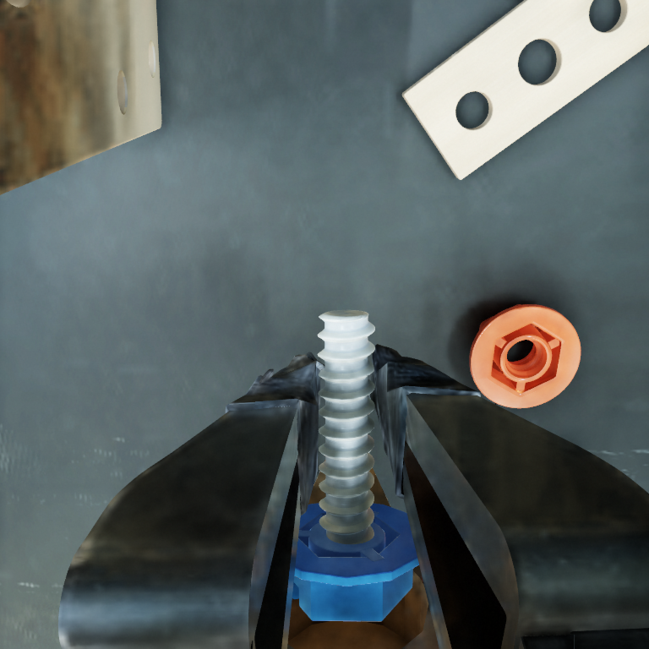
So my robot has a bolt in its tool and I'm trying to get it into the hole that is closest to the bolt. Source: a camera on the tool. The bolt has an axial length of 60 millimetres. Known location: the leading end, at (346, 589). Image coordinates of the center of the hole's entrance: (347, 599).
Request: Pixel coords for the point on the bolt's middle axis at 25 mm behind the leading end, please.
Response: (346, 479)
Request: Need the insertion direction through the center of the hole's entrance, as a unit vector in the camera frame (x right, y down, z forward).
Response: [0.01, 0.94, 0.35]
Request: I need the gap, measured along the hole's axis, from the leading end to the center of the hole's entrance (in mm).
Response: 3.9
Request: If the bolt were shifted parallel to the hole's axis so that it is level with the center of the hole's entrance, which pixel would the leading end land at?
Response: (346, 604)
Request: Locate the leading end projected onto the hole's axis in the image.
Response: (347, 584)
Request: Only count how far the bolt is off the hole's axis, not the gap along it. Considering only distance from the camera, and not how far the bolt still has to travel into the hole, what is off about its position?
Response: It is too close to the camera
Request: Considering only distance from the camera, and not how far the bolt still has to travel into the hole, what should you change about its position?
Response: Move it farther from the camera
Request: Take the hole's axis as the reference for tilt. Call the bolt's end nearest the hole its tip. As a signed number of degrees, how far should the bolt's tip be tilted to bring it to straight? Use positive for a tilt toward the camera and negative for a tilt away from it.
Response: -10°
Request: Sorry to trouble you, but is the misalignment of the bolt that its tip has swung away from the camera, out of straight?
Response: No
